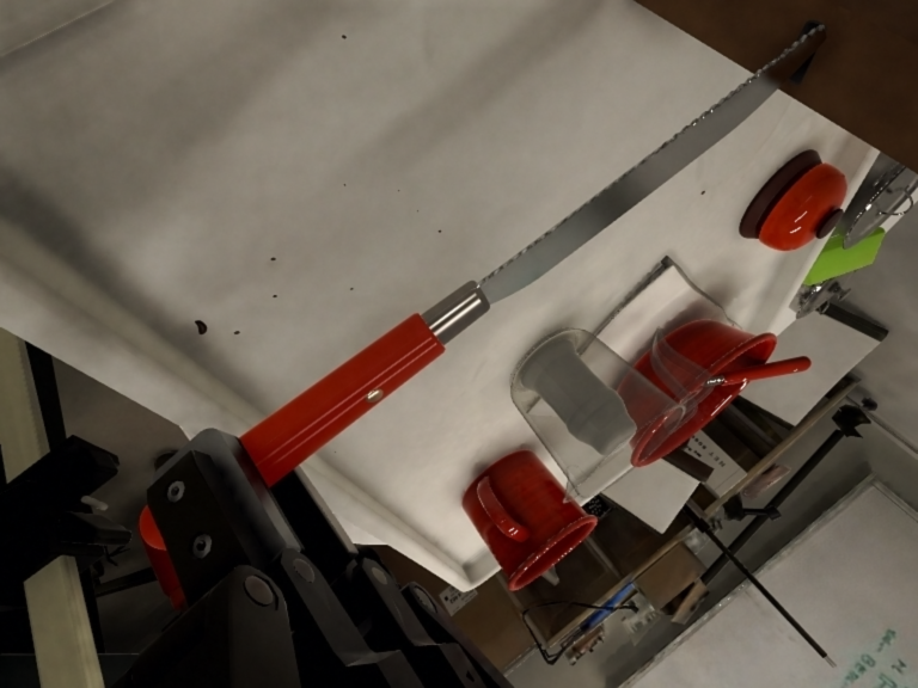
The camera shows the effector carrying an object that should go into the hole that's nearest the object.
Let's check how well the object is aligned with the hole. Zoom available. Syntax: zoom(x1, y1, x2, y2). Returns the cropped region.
zoom(628, 0, 918, 290)
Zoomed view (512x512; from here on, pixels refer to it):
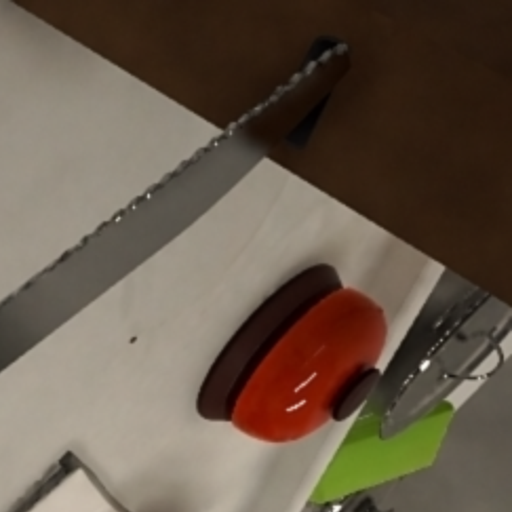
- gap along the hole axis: 4.2 mm
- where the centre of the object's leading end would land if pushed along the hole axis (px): (370, 46)
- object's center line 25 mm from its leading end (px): (210, 166)
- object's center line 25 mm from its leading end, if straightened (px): (218, 160)

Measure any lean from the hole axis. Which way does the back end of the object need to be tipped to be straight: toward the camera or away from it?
The back end needs to be tipped toward the camera.

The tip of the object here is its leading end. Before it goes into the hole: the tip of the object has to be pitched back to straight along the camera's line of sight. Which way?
Away from the lens

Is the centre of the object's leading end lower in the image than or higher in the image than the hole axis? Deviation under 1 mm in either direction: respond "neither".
neither

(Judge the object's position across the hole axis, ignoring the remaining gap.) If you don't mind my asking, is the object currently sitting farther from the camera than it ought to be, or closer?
closer

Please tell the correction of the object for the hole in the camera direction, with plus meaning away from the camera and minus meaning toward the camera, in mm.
+11.9 mm
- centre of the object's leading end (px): (348, 62)
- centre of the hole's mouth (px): (309, 93)
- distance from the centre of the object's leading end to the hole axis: 11.9 mm
